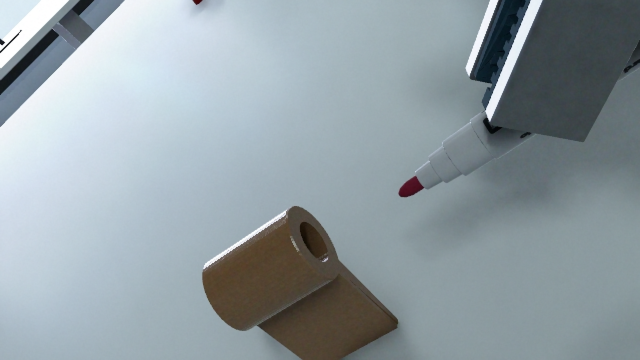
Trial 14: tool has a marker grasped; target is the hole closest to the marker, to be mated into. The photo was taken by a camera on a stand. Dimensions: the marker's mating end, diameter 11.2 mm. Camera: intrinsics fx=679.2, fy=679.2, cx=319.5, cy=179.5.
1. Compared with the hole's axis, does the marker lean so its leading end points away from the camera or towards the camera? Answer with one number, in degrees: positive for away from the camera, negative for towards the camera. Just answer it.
1
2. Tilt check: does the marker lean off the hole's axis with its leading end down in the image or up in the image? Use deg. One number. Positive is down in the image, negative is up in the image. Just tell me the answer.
1
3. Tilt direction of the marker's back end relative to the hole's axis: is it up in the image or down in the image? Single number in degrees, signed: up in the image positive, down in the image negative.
1
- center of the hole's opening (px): (314, 241)
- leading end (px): (399, 195)
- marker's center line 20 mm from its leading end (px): (461, 154)
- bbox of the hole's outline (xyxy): [299, 221, 328, 261]
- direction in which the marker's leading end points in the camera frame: [-0.76, 0.54, 0.35]
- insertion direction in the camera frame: [-0.78, 0.52, 0.34]
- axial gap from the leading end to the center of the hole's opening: 28.0 mm
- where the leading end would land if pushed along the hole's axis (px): (318, 245)
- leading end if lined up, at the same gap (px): (395, 190)
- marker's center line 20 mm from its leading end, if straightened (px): (462, 155)
